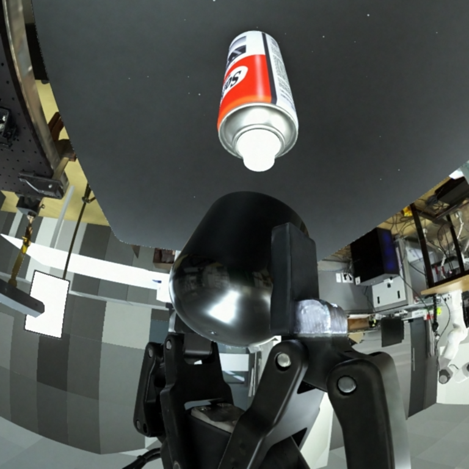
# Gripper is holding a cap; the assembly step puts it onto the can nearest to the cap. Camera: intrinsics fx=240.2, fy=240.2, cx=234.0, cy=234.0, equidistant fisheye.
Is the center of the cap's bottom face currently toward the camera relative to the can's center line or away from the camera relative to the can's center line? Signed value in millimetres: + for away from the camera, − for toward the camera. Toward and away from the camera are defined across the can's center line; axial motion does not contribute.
+3.1
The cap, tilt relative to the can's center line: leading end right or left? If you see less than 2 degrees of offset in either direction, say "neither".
Right
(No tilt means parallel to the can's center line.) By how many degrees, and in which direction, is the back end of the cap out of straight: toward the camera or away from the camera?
22°, toward the camera
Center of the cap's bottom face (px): (256, 237)
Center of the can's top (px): (258, 162)
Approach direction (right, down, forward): [0.04, -0.91, 0.41]
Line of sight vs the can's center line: 48 degrees
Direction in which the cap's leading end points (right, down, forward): [0.35, -0.66, 0.66]
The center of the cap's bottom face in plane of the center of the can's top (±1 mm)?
No
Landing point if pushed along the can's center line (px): (255, 166)
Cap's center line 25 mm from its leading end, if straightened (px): (255, 287)
